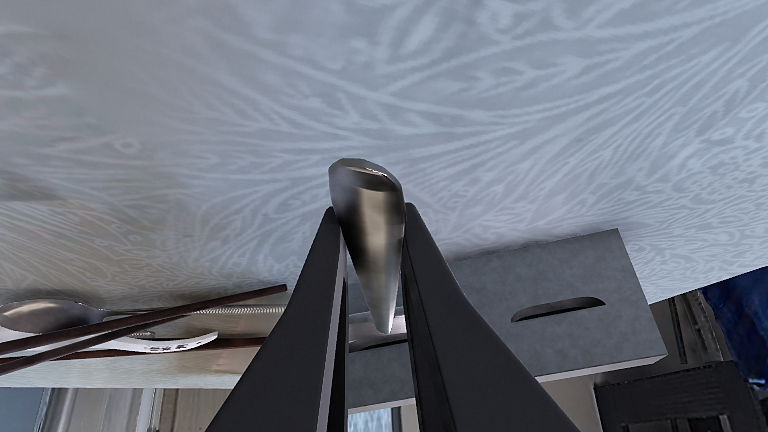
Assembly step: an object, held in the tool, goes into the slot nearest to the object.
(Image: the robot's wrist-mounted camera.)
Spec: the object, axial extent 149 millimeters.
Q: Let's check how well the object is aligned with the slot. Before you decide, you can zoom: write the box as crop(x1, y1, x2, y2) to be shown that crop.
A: crop(170, 102, 500, 432)
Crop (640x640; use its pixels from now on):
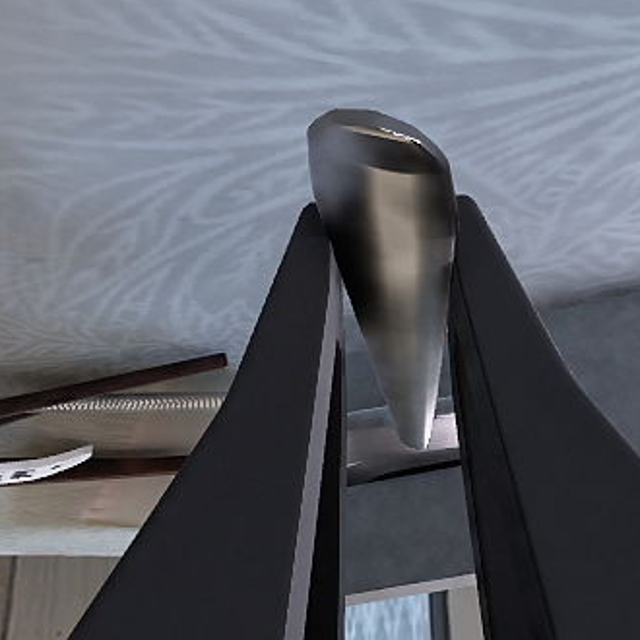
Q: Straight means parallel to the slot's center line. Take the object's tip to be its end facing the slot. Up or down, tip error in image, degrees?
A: Up 4°
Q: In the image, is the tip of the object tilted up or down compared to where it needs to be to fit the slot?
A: up
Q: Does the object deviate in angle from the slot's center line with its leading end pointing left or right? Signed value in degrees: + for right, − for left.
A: -12
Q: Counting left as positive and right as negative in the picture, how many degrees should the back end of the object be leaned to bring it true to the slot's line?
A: 12°
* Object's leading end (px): (412, 453)
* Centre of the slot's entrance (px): (416, 462)
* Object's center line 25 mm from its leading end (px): (410, 436)
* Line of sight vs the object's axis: 8°
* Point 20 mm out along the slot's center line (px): (396, 444)
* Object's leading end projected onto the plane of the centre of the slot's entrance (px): (419, 459)
